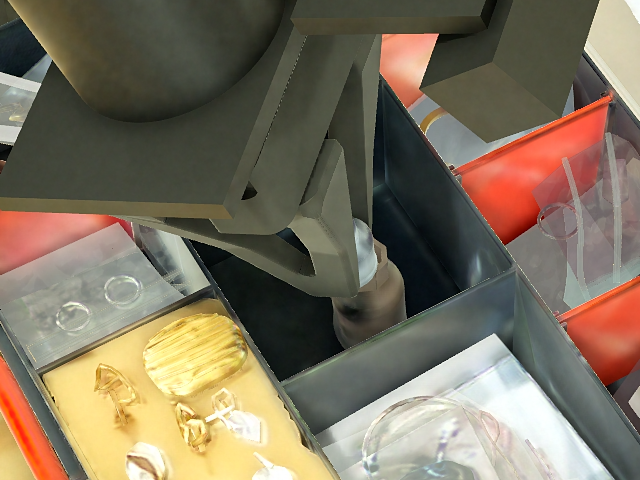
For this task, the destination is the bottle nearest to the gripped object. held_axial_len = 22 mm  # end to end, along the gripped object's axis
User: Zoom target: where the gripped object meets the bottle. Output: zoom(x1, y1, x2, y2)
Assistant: zoom(270, 180, 430, 340)
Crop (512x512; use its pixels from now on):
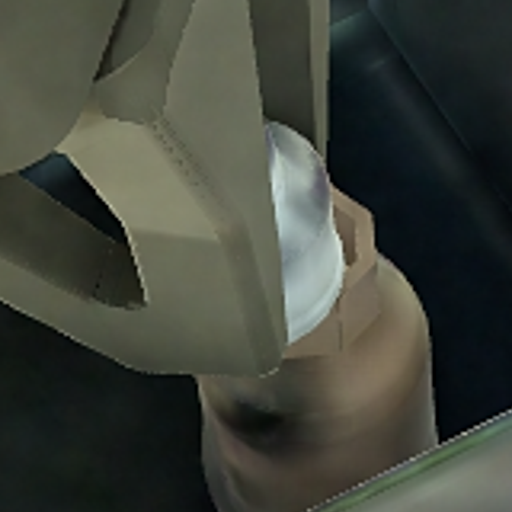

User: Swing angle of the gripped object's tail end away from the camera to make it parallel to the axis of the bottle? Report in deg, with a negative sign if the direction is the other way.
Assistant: 1

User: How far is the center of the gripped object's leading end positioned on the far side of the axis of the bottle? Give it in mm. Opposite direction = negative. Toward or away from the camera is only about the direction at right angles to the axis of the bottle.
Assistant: -4.1

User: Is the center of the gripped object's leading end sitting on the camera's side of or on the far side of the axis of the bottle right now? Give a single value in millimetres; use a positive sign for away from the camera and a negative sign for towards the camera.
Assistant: -4.1
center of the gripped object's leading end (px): (242, 273)
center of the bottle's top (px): (303, 243)
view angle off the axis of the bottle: 33 degrees
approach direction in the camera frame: [0.05, 0.55, 0.83]
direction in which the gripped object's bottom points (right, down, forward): [0.05, 0.54, 0.84]
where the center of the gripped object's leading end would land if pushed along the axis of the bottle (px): (243, 288)
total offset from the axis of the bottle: 6.7 mm
